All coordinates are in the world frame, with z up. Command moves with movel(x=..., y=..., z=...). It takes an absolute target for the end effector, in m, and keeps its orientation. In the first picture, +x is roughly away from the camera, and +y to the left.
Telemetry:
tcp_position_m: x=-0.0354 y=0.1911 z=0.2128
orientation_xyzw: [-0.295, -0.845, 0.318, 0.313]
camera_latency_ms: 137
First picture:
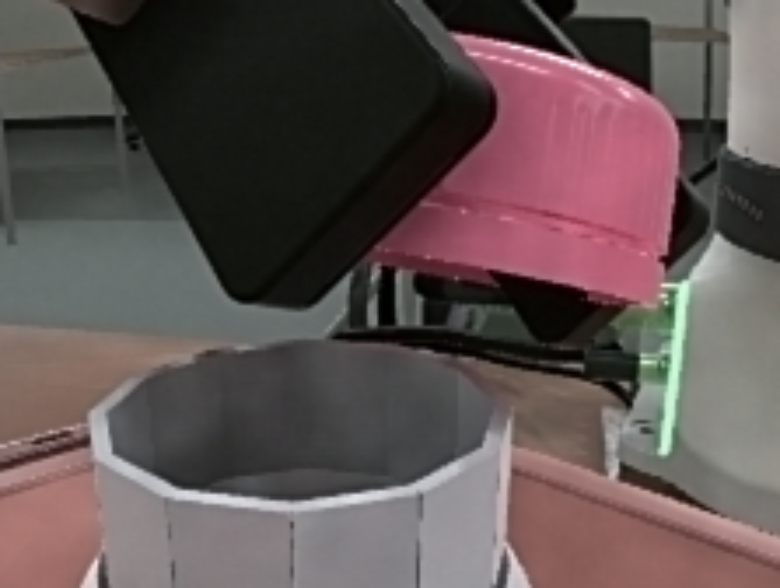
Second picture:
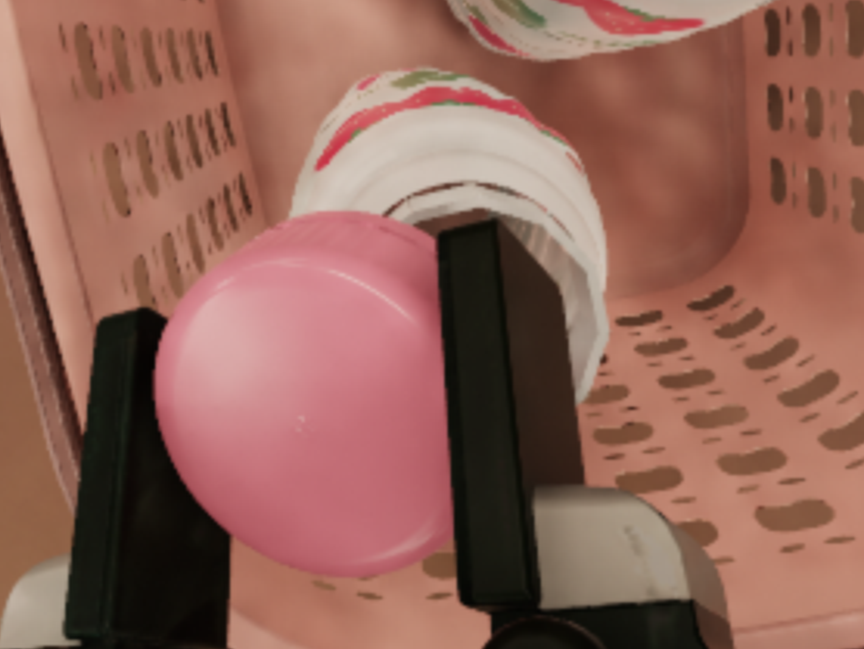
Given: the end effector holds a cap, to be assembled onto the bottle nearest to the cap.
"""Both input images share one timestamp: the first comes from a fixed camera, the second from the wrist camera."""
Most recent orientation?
[-0.295, -0.845, 0.318, 0.313]
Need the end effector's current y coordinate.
0.1911 m
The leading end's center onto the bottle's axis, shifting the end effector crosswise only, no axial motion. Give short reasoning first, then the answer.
Now at x=-0.0354 y=0.1911 z=0.2128
Move by x=-0.0087 y=0.0128 z=0.0000
x: -0.0354 - 0.0087 = -0.0441
y: 0.1911 + 0.0128 = 0.2039
z: 0.2128 + 0.0000 = 0.2128
Answer: movel(x=-0.0441, y=0.2039, z=0.2128)
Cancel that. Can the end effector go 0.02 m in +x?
movel(x=-0.0154, y=0.1911, z=0.2128)
